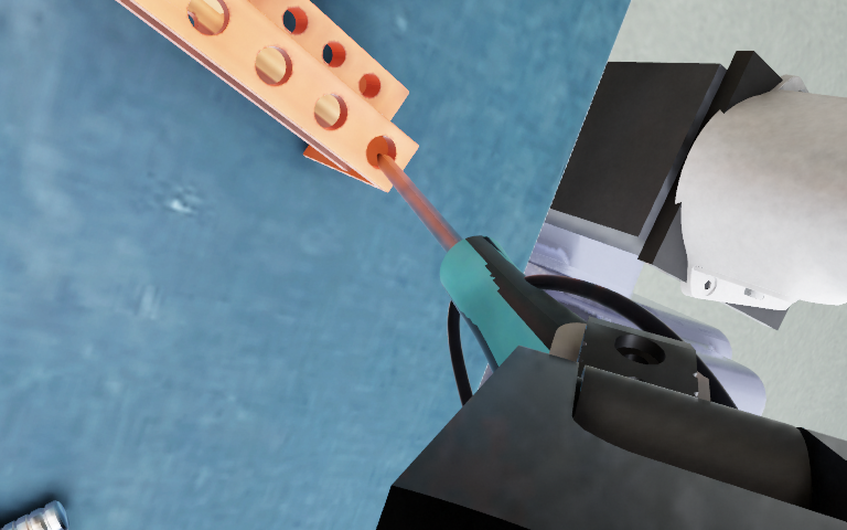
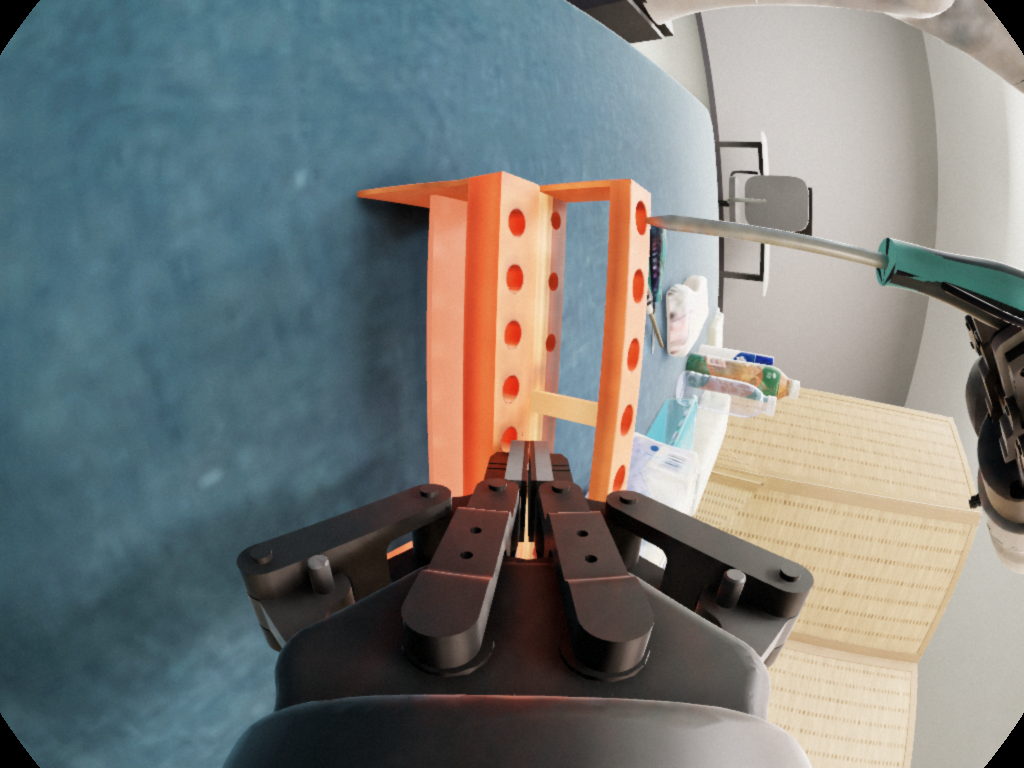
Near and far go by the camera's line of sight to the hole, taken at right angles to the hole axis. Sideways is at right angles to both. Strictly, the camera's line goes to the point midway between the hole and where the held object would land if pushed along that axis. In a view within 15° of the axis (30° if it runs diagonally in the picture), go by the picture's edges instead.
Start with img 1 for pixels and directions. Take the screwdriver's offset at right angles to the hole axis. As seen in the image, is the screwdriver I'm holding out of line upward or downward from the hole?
downward
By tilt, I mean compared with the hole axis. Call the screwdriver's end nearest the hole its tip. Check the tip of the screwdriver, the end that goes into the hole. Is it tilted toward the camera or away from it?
Away from it
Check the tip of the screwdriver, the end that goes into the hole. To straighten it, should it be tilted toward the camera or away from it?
Toward the camera
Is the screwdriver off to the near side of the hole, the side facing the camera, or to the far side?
near
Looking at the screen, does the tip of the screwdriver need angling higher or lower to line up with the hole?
Lower
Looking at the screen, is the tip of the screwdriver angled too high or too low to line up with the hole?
Too high
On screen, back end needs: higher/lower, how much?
Higher, 12°
